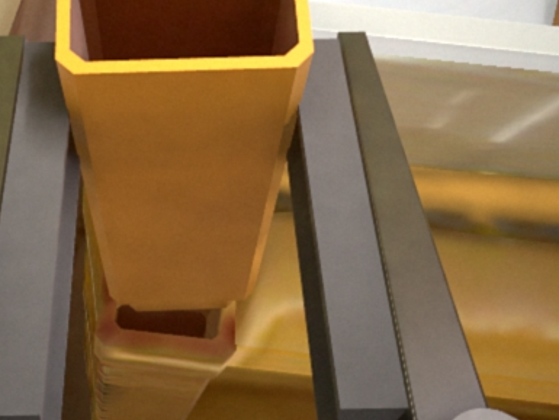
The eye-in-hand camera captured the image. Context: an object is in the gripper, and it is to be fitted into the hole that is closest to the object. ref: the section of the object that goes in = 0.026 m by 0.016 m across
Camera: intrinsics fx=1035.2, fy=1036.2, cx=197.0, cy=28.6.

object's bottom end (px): (180, 277)
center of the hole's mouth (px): (170, 300)
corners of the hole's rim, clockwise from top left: (121, 261), (225, 274), (219, 341), (113, 328)
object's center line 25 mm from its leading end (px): (180, 249)
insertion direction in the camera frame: [-0.10, 0.47, 0.88]
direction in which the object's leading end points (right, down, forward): [-0.02, 0.48, 0.88]
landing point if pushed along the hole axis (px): (178, 284)
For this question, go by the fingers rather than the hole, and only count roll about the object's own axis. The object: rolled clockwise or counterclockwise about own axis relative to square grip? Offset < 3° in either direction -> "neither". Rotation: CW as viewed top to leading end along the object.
neither
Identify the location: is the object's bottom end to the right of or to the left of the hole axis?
right
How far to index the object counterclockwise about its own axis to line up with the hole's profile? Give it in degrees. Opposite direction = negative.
-8
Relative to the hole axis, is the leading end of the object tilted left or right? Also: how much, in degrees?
right, 5°
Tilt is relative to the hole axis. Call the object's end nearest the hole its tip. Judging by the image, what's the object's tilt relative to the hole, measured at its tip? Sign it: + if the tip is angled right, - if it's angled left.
5°
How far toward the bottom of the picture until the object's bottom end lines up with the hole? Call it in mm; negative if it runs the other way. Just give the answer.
4
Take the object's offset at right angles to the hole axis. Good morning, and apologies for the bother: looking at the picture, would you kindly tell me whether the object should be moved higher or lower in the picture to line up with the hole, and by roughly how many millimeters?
Lower, by 4 mm
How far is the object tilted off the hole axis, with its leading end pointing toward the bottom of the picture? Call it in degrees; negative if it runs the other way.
0
